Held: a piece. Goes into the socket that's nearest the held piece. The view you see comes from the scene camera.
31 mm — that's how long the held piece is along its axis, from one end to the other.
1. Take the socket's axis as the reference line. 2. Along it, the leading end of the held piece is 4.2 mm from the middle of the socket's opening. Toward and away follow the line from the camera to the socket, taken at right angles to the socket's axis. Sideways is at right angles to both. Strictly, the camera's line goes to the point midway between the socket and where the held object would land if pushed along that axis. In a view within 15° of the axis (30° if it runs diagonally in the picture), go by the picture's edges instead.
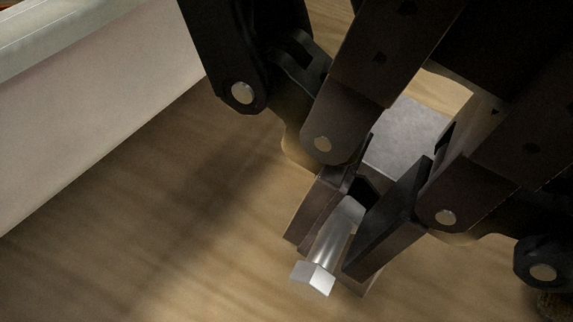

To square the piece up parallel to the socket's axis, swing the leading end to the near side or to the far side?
far side
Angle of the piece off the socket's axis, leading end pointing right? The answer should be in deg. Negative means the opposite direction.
-13
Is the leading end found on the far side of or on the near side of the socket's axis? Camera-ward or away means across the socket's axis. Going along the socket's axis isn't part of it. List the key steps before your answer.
Leading end at [347, 205], socket at [357, 194]
Gap along the axis ≈ 4.2 mm
Pushed straight in, it lands at [354, 197]
Its miss has a component of 4.9 px to the far side
Scale that way ≈ 1.91 px/mm
Offset = 4.9 / 1.91 = 2.6 mm
Answer: far side
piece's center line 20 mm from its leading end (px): [322, 258]
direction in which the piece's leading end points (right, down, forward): [0.44, -0.73, 0.53]
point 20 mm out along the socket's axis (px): [322, 235]
